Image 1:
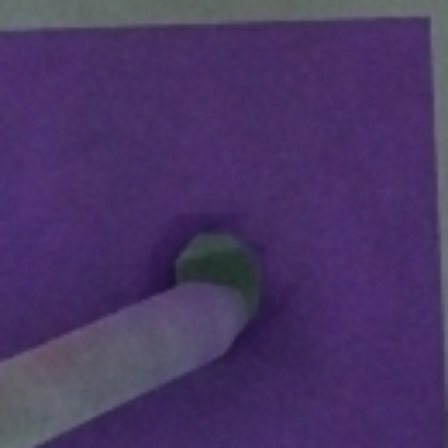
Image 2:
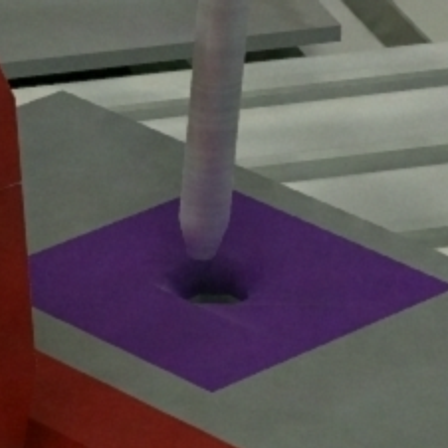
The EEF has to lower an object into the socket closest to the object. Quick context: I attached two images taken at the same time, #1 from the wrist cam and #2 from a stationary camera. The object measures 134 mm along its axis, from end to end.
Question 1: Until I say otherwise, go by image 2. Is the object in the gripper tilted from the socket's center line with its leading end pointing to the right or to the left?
left

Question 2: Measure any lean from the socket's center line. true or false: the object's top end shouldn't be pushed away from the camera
true

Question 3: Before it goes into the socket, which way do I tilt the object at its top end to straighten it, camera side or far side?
Camera side

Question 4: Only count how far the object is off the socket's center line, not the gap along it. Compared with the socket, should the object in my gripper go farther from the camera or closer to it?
It should go closer to the camera.

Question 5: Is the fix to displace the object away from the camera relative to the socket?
No

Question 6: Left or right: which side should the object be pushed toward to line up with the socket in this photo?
right

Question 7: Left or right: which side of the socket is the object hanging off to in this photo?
left
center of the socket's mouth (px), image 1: (200, 289)
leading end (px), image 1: (229, 307)
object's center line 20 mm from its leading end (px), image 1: (67, 381)
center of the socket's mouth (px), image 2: (214, 282)
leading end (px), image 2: (200, 256)
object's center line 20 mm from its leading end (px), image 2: (218, 66)
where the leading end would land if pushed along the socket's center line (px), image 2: (200, 270)
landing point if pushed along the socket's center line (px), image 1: (241, 304)
